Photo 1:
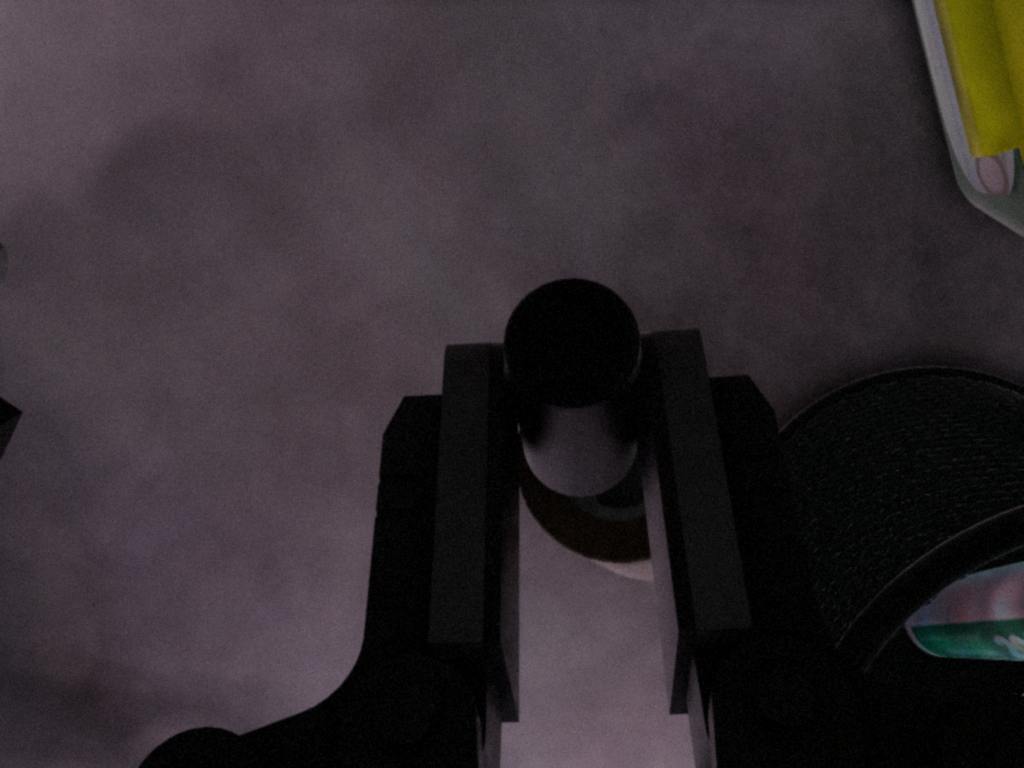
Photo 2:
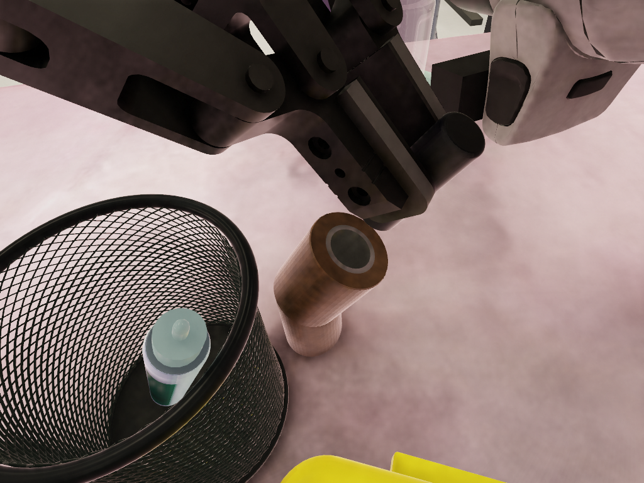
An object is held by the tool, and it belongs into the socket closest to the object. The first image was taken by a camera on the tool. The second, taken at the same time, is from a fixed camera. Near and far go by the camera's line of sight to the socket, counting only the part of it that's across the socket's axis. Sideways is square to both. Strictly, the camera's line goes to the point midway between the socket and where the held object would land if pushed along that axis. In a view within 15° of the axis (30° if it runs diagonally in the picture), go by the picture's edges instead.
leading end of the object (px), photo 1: [580, 441]
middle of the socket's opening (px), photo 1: [619, 453]
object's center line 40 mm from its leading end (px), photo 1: [572, 349]
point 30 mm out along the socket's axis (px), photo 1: [585, 411]
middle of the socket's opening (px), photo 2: [350, 248]
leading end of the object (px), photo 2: [378, 210]
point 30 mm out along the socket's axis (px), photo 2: [395, 203]
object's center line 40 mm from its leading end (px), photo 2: [455, 140]
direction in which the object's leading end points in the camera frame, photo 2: [-0.36, 0.37, 0.86]
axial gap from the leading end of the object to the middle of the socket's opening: 21.4 mm
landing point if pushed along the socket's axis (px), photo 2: [349, 241]
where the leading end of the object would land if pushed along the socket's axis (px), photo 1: [605, 467]
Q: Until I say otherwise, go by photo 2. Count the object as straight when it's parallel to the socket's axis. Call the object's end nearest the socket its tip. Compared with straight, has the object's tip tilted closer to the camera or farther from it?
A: Farther from the camera.
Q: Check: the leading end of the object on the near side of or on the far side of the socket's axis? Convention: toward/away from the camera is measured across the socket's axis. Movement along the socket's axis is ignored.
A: far side
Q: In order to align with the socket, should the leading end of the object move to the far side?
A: no
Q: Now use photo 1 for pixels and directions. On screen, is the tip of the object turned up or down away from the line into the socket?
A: down
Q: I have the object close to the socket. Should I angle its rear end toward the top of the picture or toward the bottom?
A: Bottom
